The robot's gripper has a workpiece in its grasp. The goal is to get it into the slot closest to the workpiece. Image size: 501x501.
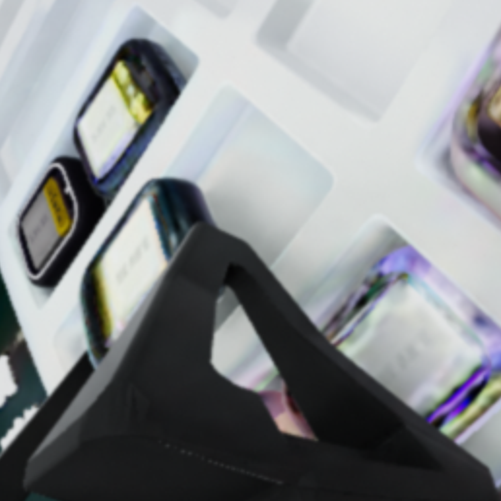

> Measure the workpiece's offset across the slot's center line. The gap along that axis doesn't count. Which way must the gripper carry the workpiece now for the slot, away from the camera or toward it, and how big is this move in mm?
Away from the camera, 9 mm.
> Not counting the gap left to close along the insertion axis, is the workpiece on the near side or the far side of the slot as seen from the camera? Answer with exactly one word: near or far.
near
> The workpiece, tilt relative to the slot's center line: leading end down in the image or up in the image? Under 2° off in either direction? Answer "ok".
Down
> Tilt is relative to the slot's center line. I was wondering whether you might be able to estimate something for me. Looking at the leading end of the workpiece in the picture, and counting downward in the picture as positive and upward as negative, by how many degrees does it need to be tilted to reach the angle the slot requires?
-11°
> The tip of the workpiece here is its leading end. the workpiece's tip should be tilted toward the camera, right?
no
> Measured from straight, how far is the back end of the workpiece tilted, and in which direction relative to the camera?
9°, away from the camera
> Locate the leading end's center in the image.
[164, 285]
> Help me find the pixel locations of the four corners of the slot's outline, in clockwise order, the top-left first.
[227, 73], [338, 182], [97, 452], [49, 339]
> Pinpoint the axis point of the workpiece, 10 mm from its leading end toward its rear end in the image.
[132, 277]
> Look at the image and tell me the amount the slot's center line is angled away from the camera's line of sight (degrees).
49°
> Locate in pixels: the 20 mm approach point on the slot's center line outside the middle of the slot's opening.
[99, 284]
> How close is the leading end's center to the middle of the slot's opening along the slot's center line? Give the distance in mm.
6 mm
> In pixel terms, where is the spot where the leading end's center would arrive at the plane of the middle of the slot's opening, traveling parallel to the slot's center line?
[180, 285]
